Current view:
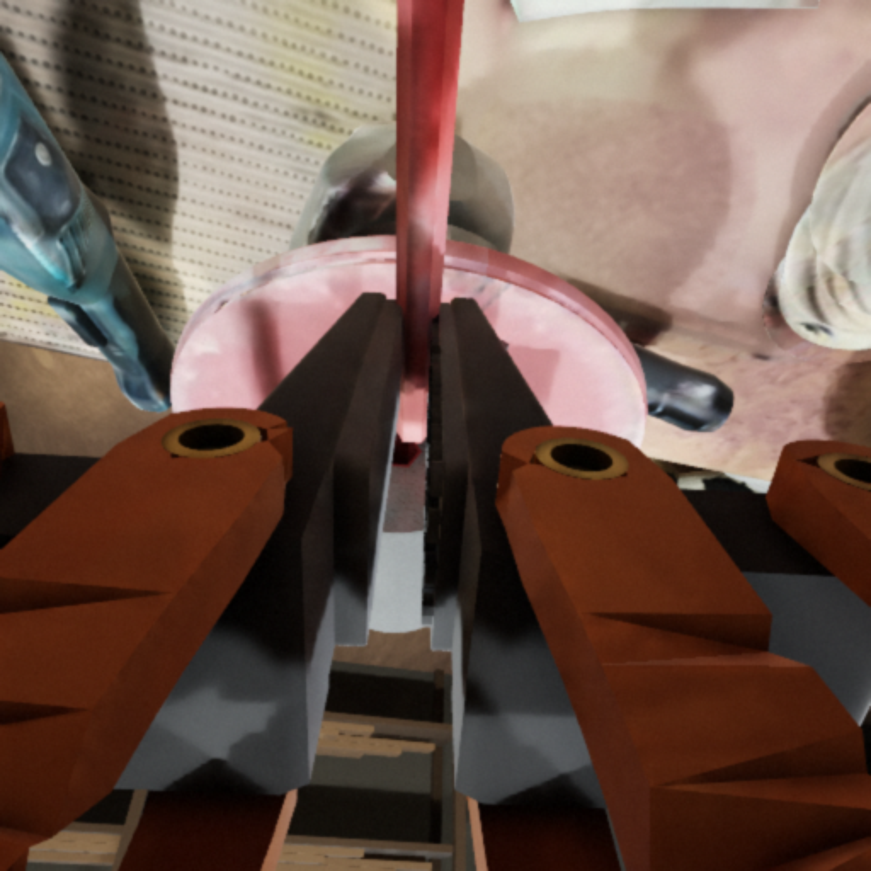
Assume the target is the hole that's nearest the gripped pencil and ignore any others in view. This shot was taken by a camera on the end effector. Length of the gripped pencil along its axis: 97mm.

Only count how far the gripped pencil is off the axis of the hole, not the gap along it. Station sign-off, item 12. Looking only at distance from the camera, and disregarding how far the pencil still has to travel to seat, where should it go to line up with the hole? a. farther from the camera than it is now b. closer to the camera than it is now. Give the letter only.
b
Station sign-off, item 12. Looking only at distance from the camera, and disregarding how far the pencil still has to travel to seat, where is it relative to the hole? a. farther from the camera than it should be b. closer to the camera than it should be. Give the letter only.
a
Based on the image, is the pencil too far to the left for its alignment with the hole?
No
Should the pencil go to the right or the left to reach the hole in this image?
The left
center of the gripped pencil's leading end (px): (412, 430)
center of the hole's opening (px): (398, 450)
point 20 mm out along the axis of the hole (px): (399, 385)
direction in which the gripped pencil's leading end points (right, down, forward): [-0.05, 0.61, 0.79]
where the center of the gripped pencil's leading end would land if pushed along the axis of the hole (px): (412, 436)
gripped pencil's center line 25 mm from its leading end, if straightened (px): (417, 343)
